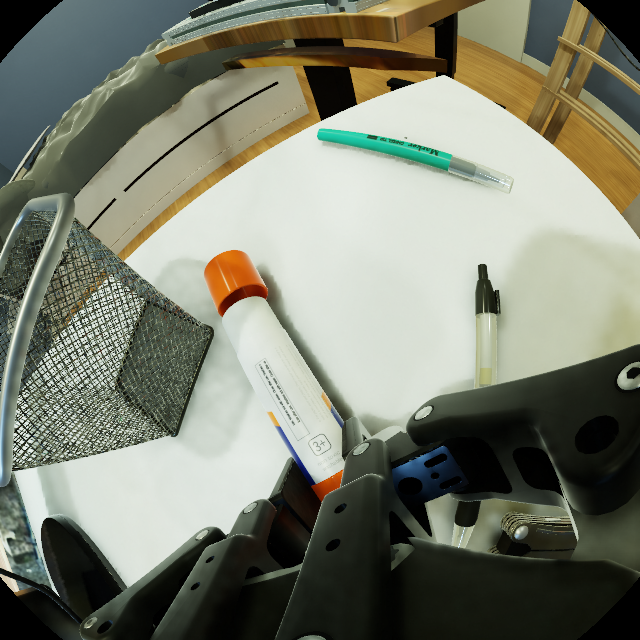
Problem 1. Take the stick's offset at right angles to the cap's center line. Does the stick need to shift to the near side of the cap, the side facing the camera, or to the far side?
near
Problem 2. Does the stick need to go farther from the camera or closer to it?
Closer to the camera, by 2.3 mm.
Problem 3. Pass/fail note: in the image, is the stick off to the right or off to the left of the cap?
Off to the left
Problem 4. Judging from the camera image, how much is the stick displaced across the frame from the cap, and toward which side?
1.8 mm toward the left
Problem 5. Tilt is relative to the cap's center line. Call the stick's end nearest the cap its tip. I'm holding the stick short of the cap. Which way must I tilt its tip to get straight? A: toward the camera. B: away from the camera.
A
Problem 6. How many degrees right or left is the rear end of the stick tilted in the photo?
1.7° right.
